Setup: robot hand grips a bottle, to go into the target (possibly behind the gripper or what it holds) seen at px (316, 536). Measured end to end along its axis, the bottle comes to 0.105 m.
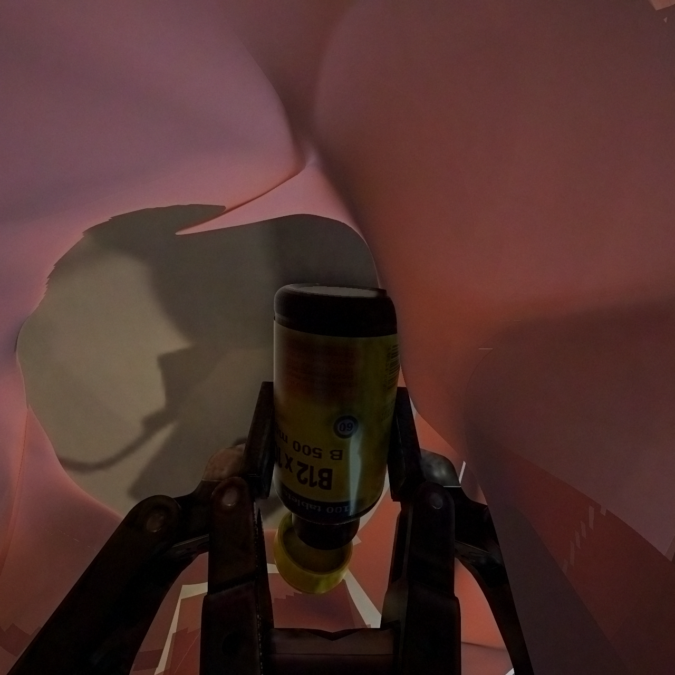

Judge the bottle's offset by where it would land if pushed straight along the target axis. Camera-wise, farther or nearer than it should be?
Nearer

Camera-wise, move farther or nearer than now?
Farther

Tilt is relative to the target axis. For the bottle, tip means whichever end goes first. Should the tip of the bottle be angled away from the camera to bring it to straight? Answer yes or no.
no

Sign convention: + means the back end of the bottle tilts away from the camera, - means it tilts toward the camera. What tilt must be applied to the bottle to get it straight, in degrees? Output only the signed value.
+5.7

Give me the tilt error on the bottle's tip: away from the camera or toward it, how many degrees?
Away from the camera, 5.7°

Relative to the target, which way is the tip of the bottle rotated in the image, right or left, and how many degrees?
Right, 11.5 degrees
